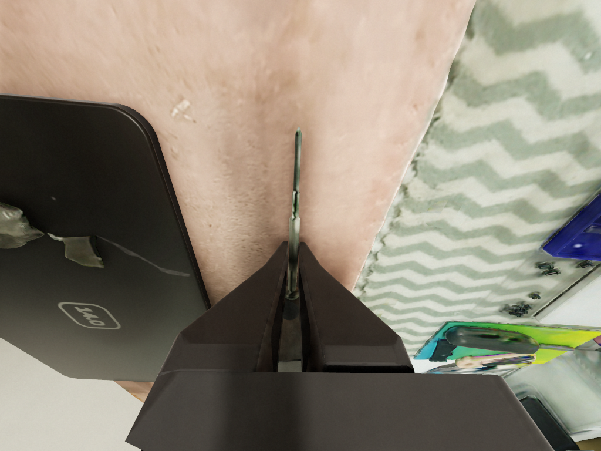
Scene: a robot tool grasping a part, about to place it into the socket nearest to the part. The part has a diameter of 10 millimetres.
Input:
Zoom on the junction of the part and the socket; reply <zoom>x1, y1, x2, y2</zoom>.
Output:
<zoom>250, 230, 350, 330</zoom>
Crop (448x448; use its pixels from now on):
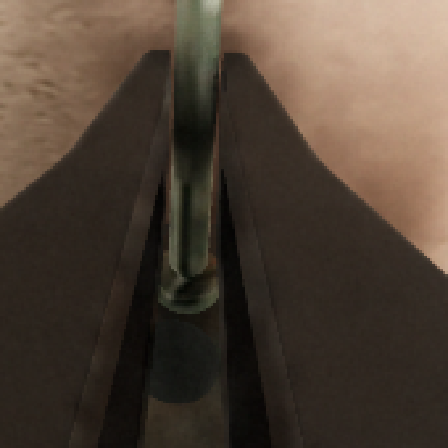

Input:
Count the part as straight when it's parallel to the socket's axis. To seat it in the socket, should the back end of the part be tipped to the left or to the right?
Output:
right

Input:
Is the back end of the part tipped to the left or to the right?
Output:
left

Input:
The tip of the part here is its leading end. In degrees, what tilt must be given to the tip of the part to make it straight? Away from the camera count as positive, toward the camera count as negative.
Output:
+3.6°

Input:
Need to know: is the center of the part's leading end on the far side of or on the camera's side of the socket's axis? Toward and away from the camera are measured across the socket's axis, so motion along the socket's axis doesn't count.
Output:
Far side
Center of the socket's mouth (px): (175, 360)
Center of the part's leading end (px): (187, 289)
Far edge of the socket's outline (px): (186, 321)
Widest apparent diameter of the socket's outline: 91 px
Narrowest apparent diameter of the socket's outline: 83 px
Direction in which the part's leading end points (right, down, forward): [-0.05, 0.86, 0.52]
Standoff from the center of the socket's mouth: 2 mm
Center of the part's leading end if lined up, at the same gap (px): (178, 351)
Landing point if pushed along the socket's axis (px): (184, 299)
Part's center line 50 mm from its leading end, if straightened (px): (259, 41)
